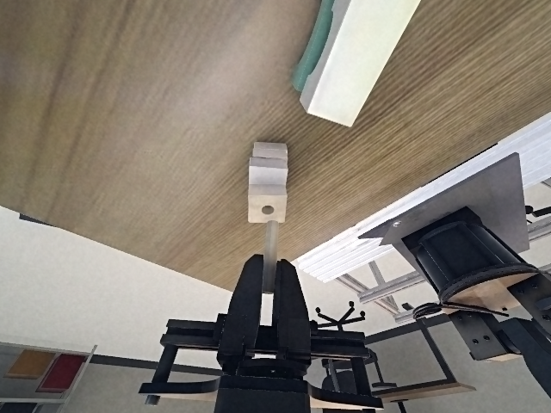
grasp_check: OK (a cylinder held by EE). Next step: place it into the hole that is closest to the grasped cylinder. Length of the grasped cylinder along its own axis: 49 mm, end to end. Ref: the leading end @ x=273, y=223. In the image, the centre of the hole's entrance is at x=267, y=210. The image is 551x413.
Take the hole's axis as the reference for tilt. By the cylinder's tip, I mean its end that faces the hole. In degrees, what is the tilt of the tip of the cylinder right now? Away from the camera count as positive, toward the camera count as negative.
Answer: -16°

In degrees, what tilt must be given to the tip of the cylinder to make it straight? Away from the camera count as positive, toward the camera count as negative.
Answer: +16°

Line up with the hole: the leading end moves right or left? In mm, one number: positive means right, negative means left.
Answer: -3.4

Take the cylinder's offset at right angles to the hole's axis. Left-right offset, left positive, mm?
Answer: -3.4 mm

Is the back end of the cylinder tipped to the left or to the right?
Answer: left

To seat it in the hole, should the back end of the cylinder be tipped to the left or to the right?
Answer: right

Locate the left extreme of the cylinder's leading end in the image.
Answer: x=267, y=222

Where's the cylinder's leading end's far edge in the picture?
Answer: x=273, y=225

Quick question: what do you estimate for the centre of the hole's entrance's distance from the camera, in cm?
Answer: 16.0 cm

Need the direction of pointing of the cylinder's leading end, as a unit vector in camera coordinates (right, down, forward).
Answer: [0.06, -0.84, 0.53]

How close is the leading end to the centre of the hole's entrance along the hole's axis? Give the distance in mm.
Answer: 13.3 mm

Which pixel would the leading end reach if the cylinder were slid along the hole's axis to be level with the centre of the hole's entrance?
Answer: x=272, y=210
